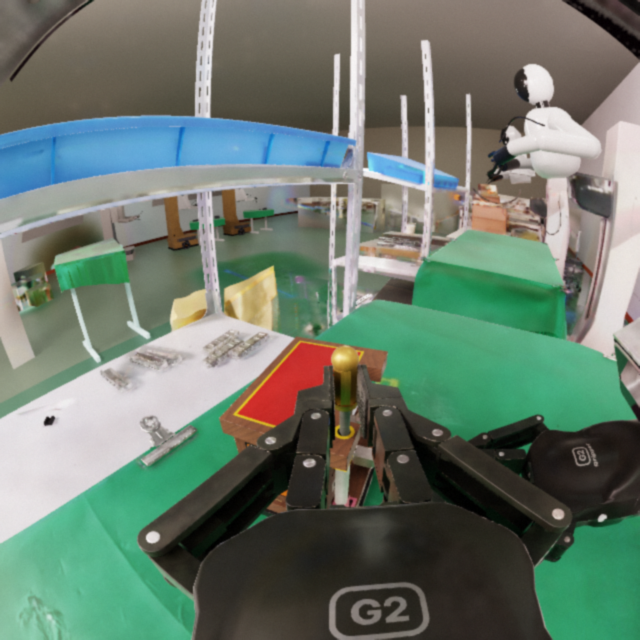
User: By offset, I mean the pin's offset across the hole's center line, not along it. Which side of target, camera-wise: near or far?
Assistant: Near.

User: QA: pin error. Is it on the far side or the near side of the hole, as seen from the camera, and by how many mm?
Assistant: Near side, 4.2 mm

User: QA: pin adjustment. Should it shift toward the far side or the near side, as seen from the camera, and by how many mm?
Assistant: Far side, 4.2 mm
